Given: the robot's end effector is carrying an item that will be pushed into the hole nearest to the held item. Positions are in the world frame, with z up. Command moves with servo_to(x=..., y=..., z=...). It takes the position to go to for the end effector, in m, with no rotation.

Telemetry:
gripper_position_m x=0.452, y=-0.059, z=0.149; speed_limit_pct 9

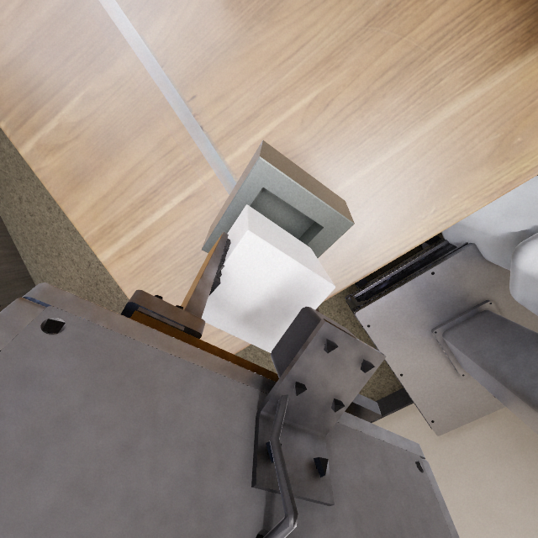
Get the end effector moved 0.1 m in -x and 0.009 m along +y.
servo_to(x=0.352, y=-0.050, z=0.149)
